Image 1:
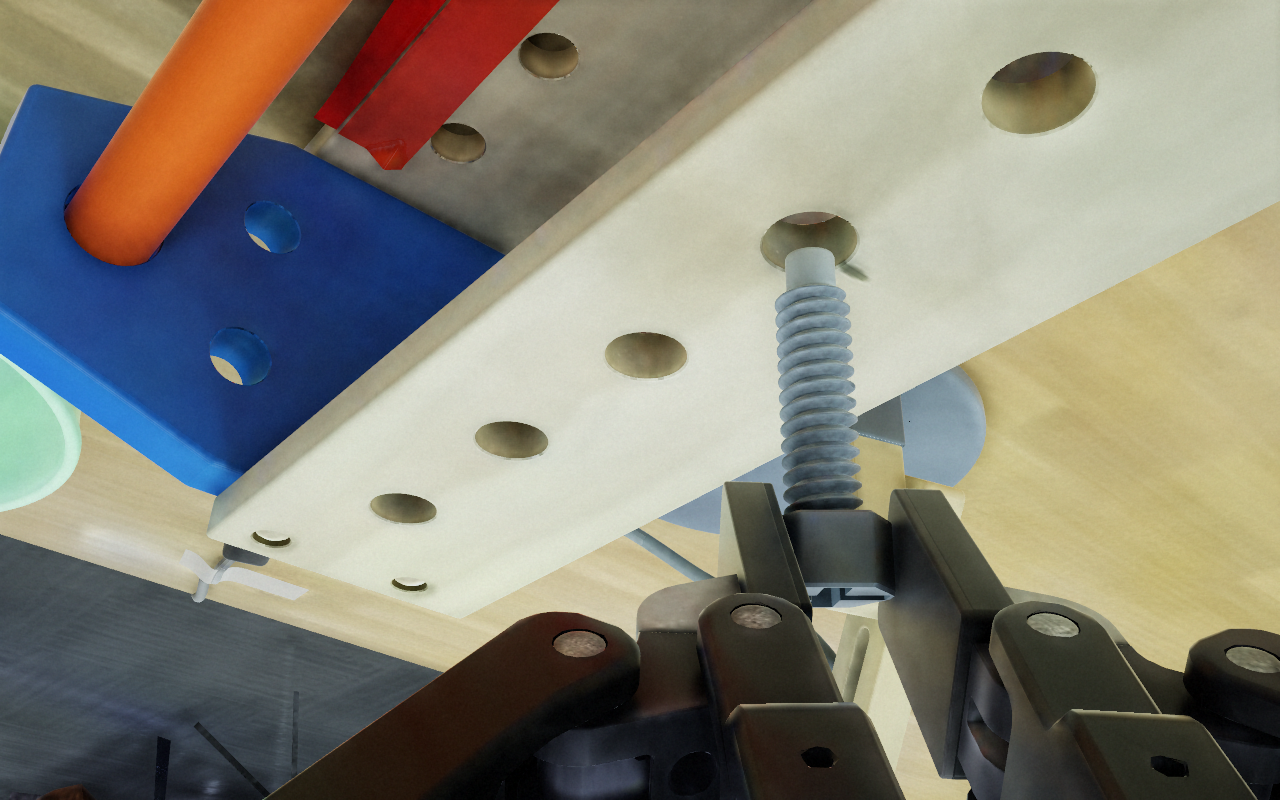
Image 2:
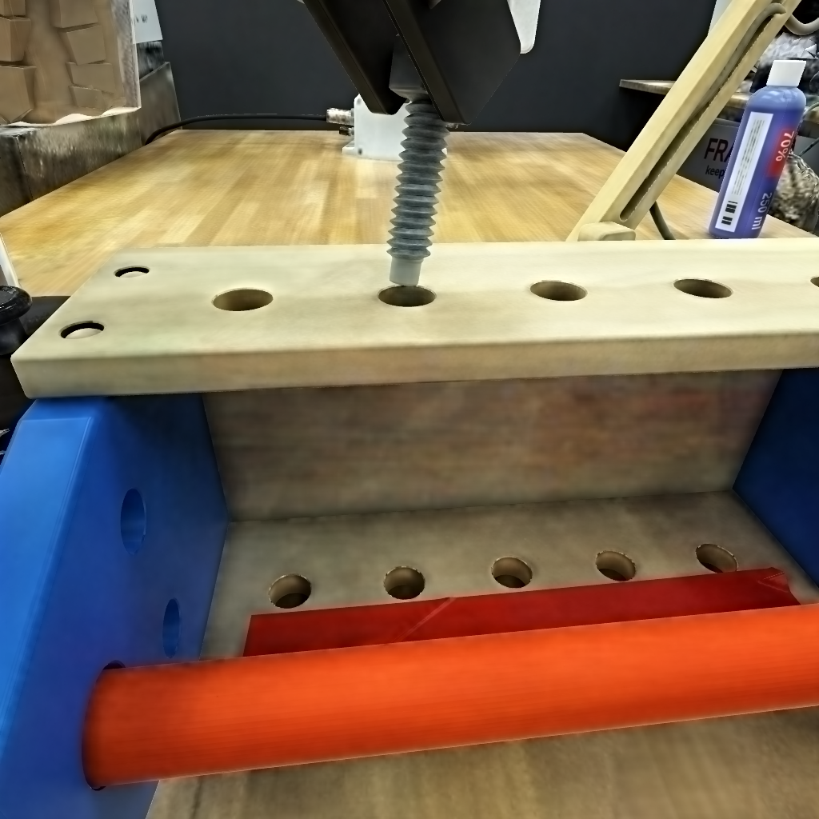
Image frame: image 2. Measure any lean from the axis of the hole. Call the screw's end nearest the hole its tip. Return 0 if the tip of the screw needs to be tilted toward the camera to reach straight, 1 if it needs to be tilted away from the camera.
1

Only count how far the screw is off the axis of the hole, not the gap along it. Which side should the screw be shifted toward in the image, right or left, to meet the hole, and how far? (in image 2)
Right, 0.9 mm

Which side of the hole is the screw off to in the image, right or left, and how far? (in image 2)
Left, 0.9 mm

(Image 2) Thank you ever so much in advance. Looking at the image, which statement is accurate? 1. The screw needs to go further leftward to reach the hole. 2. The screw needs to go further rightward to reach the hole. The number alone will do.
2

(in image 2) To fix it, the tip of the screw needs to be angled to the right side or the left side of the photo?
It needs to be angled to the right side.

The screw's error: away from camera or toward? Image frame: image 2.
Toward the camera.

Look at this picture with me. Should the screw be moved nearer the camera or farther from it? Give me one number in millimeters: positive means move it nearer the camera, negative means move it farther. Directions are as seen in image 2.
-1.5 mm
